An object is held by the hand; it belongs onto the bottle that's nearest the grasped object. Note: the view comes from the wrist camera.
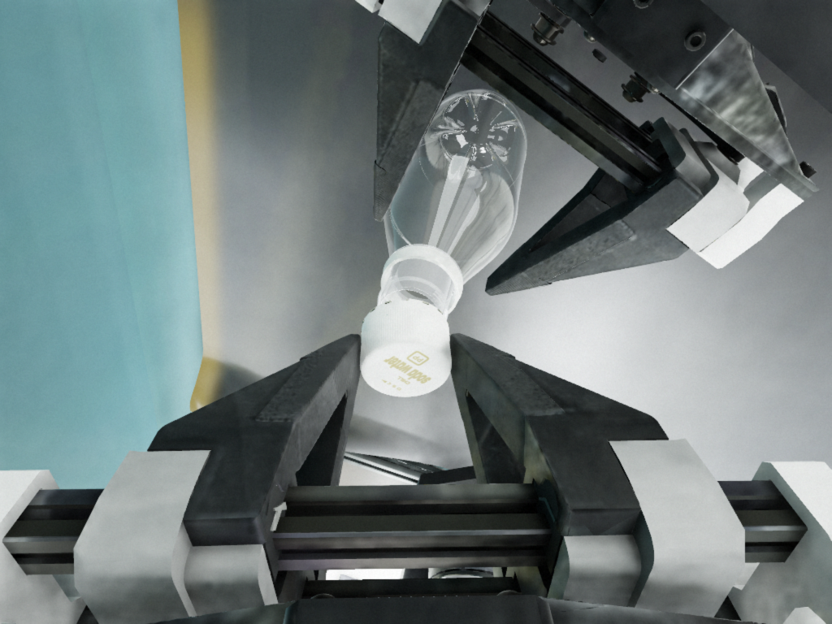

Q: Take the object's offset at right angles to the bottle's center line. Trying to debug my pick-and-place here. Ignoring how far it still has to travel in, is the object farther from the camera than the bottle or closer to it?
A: Farther
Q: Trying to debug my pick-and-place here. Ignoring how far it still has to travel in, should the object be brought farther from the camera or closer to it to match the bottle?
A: Closer
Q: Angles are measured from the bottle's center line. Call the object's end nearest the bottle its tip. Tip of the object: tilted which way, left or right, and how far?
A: 15° to the left
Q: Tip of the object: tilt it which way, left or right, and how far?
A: 15° to the right
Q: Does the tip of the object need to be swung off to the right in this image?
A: Yes.
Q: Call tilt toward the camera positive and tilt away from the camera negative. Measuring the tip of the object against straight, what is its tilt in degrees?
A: +2°
